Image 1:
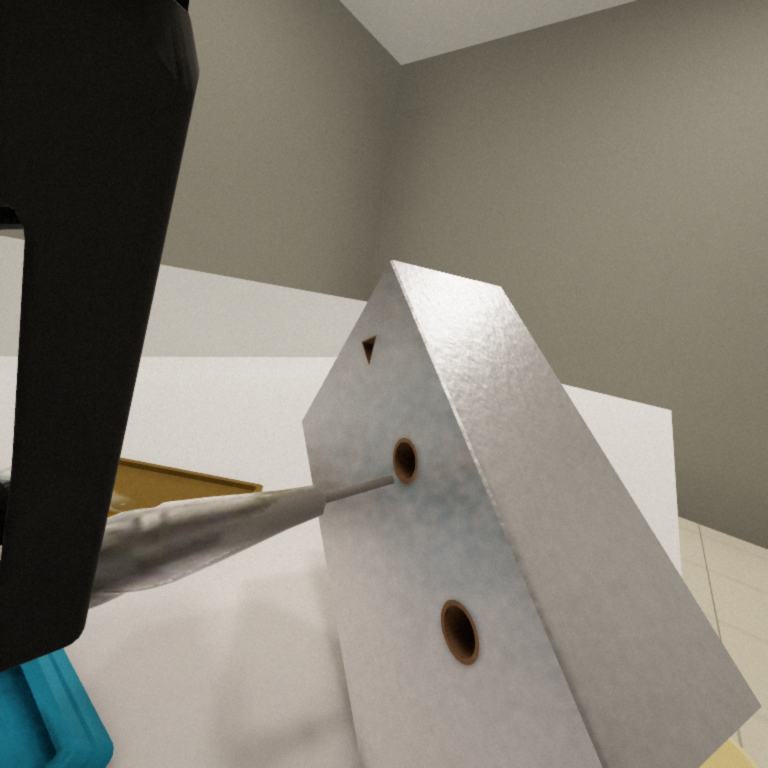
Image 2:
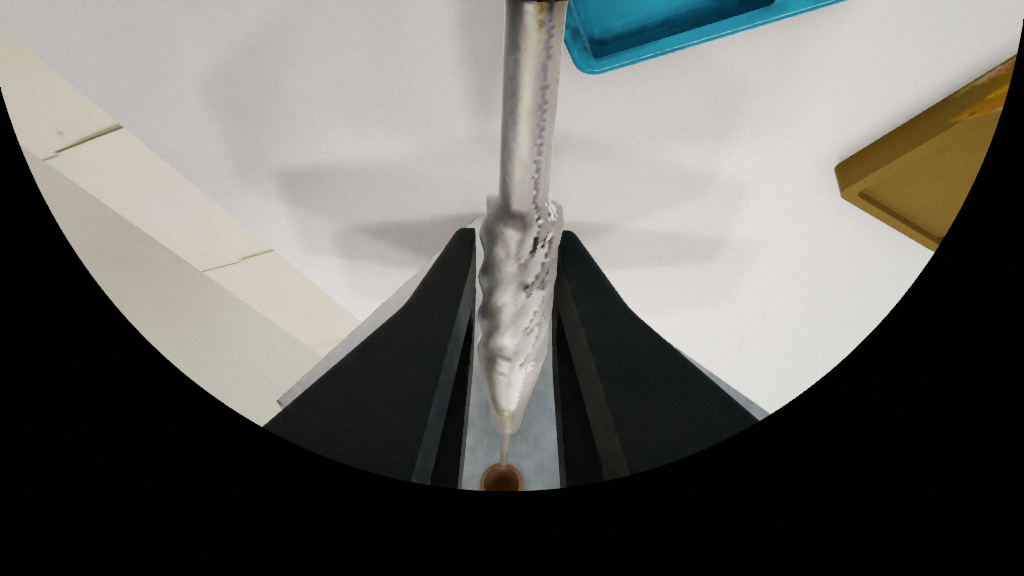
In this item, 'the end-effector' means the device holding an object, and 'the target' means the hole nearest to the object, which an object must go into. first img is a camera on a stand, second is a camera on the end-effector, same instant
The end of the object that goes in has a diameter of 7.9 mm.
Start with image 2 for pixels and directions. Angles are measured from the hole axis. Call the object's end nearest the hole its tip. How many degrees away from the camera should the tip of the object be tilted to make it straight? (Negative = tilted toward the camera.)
11°
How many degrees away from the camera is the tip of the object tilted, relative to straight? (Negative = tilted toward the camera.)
-11°
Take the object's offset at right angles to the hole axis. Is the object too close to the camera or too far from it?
Too far
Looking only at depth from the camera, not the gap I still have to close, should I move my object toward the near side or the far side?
Toward the near side.
